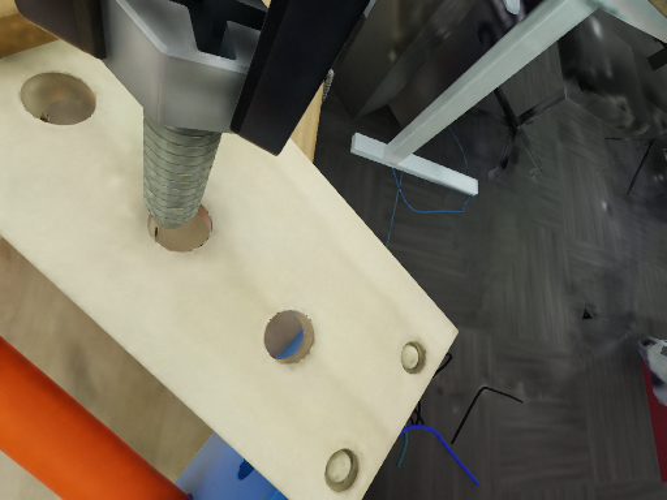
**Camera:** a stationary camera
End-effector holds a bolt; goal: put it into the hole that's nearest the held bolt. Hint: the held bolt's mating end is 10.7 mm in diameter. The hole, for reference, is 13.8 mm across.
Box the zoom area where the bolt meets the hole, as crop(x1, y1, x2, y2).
crop(10, 110, 210, 310)
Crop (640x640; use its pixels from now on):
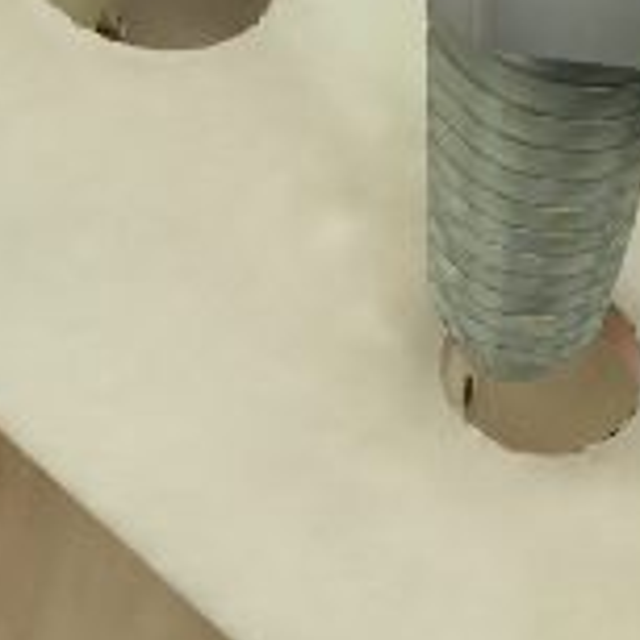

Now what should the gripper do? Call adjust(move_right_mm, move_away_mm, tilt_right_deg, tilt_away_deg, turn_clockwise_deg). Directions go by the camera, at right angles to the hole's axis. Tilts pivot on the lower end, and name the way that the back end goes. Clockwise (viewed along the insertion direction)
adjust(2.0, -1.4, -9, -7, 0)
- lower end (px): [513, 342]
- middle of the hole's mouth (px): [548, 366]
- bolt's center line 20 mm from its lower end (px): [537, 190]
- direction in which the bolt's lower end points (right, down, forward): [-0.50, 0.36, 0.79]
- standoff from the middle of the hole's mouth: 0.0031 m
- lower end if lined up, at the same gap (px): [546, 355]
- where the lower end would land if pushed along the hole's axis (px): [516, 354]
